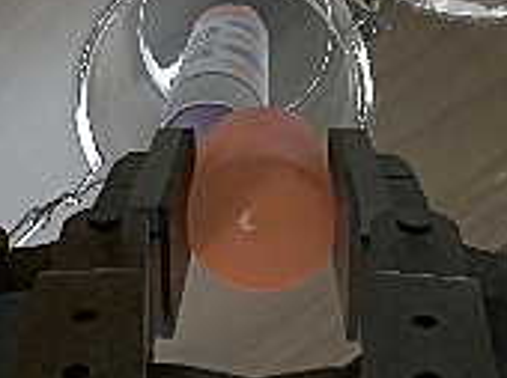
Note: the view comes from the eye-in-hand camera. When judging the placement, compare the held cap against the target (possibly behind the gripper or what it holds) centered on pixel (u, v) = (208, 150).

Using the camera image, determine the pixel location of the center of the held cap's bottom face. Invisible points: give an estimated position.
[262, 168]

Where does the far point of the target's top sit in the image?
[203, 200]

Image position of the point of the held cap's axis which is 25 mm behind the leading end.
[260, 228]

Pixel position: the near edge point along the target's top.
[213, 98]

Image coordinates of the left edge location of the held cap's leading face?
[196, 161]

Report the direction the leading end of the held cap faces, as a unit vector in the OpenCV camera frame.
[0.05, -0.25, 0.97]

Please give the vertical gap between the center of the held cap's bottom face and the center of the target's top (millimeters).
19 mm

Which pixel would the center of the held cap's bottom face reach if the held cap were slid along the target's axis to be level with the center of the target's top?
[263, 134]

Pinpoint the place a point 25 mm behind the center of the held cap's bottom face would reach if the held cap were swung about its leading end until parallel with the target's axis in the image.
[260, 227]

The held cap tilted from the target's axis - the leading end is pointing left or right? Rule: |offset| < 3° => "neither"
neither

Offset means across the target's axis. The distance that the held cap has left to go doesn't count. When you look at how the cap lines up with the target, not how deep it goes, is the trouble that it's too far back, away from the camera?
No

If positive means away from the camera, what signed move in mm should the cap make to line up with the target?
+5 mm

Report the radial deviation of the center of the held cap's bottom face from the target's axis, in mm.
13 mm
